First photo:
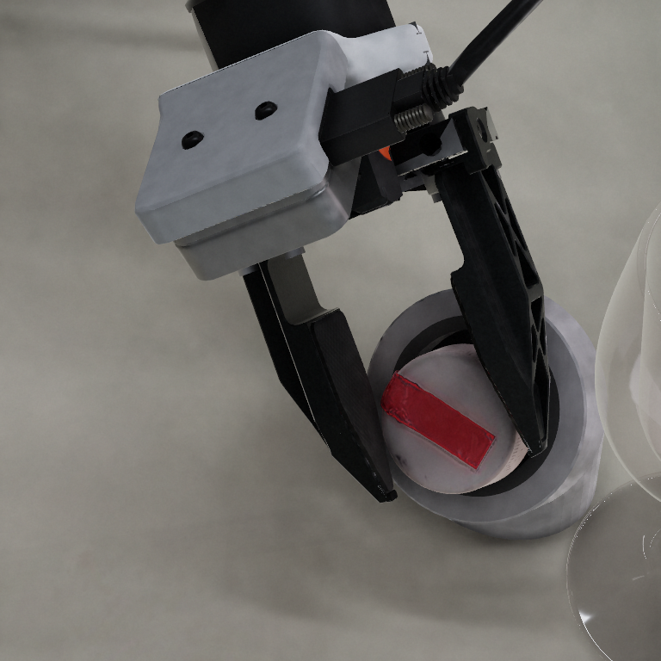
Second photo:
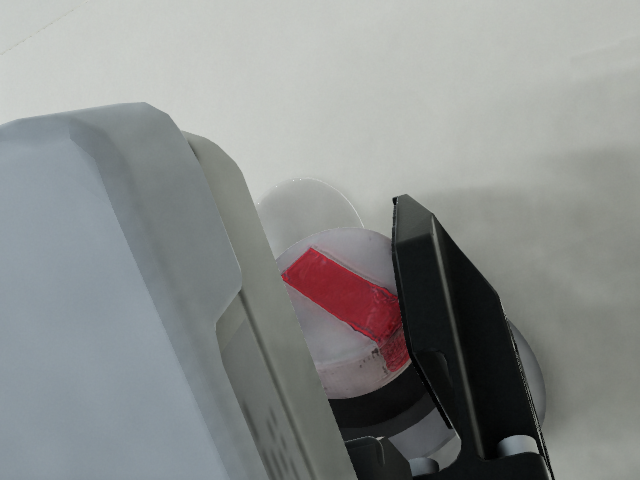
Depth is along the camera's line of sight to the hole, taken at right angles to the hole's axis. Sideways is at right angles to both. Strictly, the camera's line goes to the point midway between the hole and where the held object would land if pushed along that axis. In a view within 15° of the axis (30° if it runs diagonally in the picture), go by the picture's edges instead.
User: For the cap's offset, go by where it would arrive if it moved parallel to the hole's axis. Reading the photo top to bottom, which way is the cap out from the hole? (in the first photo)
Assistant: Toward the bottom
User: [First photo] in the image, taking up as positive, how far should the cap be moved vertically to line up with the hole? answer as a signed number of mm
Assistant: +2.0 mm
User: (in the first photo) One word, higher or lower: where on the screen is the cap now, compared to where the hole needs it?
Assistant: lower
